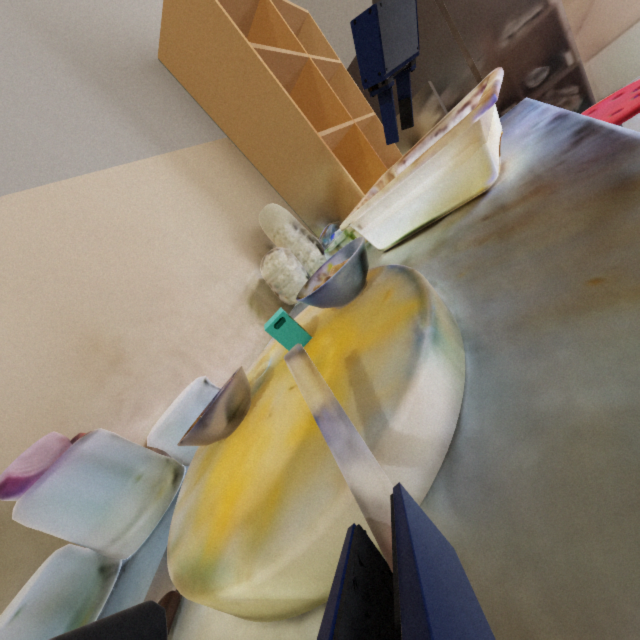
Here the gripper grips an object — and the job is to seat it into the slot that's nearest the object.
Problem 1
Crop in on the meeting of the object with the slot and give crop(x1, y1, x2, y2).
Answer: crop(210, 280, 360, 430)
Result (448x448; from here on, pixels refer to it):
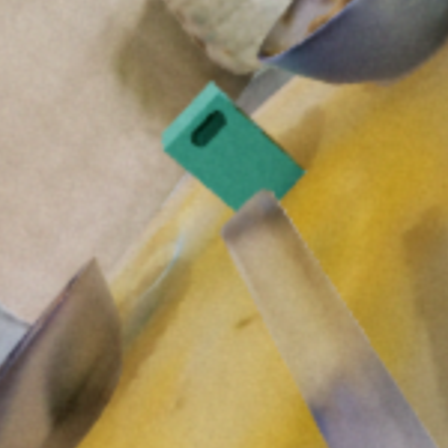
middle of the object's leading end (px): (247, 215)
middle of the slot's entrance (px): (208, 129)
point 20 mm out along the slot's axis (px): (211, 137)
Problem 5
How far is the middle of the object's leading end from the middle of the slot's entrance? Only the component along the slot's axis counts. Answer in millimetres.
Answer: Hard to tell from nearly end-on: probably 130 to 164 mm. A side view would settle it.
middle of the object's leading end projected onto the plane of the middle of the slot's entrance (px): (205, 115)
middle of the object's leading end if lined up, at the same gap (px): (252, 238)
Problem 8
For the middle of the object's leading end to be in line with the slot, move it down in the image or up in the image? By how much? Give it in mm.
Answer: 7 mm down
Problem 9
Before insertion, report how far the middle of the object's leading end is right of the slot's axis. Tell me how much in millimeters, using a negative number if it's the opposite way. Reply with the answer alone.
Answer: -1
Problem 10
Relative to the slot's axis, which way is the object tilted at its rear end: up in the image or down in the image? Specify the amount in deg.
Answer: 21 degrees down
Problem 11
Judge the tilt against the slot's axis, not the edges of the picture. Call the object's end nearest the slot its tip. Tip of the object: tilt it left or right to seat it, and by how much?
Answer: Right by 13°
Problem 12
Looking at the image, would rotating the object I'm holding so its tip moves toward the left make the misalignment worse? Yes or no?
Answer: Yes
